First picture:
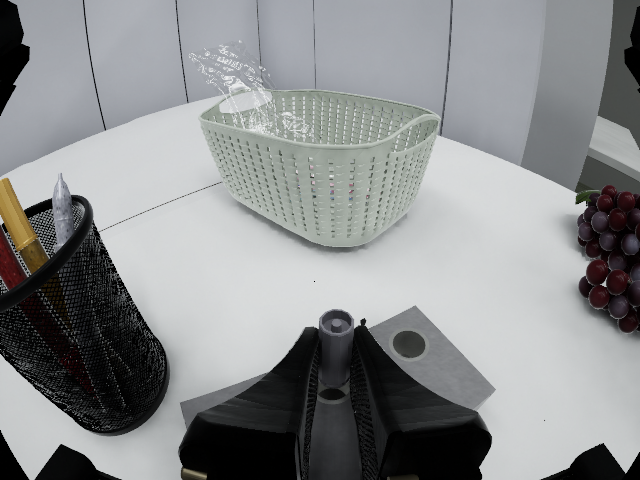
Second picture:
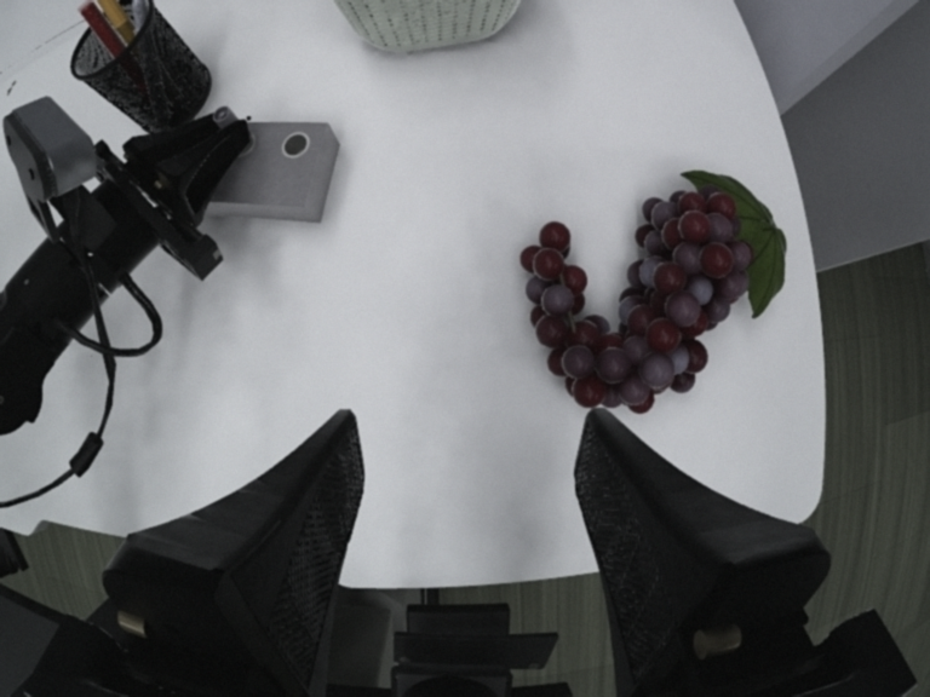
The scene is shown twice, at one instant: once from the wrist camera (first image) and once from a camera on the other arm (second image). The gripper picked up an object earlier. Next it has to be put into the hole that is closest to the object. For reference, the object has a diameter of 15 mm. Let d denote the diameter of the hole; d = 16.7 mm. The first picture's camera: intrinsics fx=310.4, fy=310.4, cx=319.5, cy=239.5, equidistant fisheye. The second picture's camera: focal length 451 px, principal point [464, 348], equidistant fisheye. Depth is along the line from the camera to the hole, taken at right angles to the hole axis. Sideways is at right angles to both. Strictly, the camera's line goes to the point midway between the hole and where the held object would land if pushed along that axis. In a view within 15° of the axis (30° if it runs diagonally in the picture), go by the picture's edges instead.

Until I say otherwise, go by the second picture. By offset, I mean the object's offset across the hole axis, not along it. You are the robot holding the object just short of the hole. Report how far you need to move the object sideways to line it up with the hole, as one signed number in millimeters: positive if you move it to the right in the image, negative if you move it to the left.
-2.4 mm

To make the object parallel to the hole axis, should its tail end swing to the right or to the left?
left

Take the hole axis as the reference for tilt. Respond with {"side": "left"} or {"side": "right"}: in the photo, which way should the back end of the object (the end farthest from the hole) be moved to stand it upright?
{"side": "left"}

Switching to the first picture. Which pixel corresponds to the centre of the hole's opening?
[332, 383]

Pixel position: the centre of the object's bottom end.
[333, 373]

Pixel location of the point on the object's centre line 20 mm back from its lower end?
[335, 348]

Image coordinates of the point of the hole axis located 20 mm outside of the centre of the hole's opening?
[332, 361]

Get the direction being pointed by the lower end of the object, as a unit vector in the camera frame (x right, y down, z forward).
[0.01, 0.82, 0.57]

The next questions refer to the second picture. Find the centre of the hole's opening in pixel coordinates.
[242, 144]

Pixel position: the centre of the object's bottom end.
[242, 139]

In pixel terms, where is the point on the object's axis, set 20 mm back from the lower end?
[231, 125]

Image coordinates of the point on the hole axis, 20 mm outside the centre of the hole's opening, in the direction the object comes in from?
[230, 131]

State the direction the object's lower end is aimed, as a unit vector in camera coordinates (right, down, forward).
[-0.03, 0.06, 1.00]

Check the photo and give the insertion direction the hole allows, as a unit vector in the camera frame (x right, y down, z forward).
[-0.01, 0.05, 1.00]

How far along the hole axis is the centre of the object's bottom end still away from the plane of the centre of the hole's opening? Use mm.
5.0 mm

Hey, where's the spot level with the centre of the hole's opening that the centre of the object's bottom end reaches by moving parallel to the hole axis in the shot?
[245, 142]

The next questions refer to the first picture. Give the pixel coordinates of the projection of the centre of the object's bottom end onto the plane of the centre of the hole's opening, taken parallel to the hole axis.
[333, 379]
